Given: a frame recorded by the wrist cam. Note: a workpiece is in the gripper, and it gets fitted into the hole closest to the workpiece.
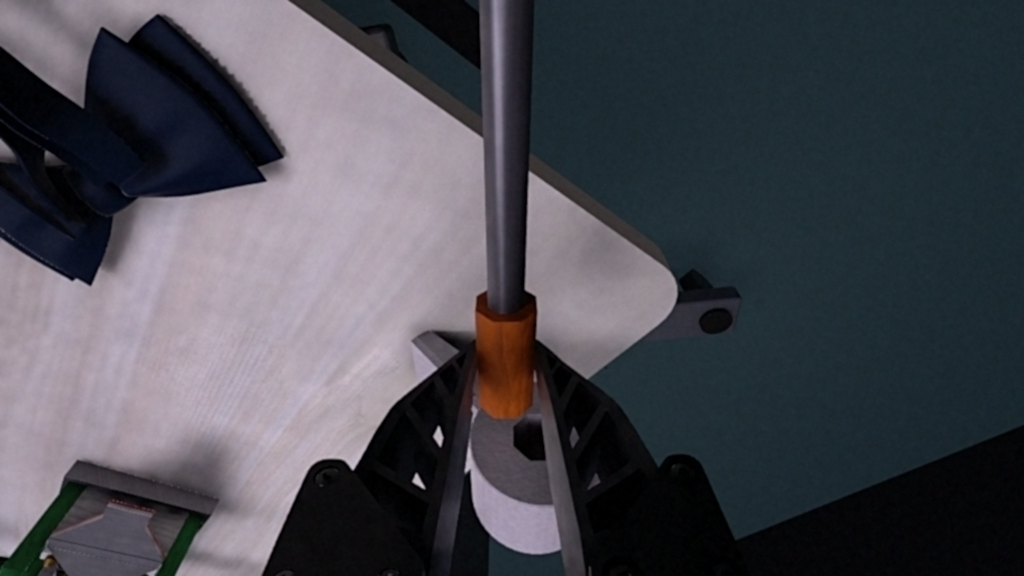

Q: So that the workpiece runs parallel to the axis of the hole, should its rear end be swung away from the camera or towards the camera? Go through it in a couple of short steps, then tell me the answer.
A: If it were straight, the workpiece would be seen about 37° from end-on
It's seen about 41° from end-on
Its rear end leans 41 - 37 = 4° away from the camera, so its leading end points towards the camera
Answer: towards
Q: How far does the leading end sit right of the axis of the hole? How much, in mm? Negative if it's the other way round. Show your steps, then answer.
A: Leading end at (506, 397), hole at (539, 436)
Gap along the axis ≈ 27.3 mm
Pushed straight in, it lands at (504, 444)
Its miss has a component of 33.9 px left
Scale that way ≈ 2.73 px/mm
Offset = 33.9 / 2.73 = 12.4 mm
Answer: -12.4
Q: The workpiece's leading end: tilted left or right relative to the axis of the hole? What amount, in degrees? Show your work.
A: Leading end at (506, 397)
50 mm back along its center line: (506, 268)
If it were straight, that would be at (508, 276)
The difference has a component of 3.6 px left
At about 3.86 px/mm, that's 3.6 / 3.86 = 0.9 mm
Its rear end leans asin(0.9 / 50) = 1° that way, so its leading end points right
Answer: 1° right
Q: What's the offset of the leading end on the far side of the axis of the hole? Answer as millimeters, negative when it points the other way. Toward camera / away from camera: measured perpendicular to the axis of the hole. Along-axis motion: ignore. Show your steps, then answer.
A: Leading end at (506, 397), hole at (539, 436)
Gap along the axis ≈ 27.3 mm
Pushed straight in, it lands at (504, 444)
Its miss has a component of 10.9 px towards the camera
Scale that way ≈ 2.43 px/mm
Offset = 10.9 / 2.43 = 4.5 mm
Answer: -4.5
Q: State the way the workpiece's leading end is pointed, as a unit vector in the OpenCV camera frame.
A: [-0.01, 0.82, 0.58]
